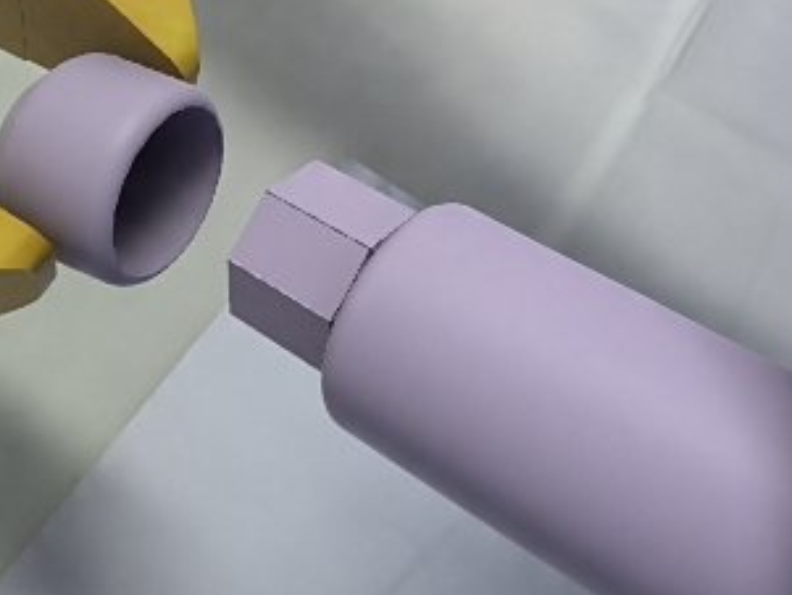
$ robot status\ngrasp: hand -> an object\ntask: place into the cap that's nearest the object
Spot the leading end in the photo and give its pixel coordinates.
(290, 243)
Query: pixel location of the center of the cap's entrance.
(171, 192)
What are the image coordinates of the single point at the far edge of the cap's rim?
(208, 207)
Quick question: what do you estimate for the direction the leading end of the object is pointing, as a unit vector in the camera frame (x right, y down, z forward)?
[-0.81, -0.43, 0.40]
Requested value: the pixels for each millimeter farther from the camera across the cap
4.8
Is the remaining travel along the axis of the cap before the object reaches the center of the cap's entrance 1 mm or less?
no
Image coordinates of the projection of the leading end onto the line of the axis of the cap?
(307, 248)
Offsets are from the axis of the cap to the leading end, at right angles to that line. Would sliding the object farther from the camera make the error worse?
No
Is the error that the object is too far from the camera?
No
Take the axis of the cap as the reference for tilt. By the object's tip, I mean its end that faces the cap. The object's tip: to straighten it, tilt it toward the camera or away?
Toward, by 11°.
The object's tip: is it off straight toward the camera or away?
Away, by 11°.
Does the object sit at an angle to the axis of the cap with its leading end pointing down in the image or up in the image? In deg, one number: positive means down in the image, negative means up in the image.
-7
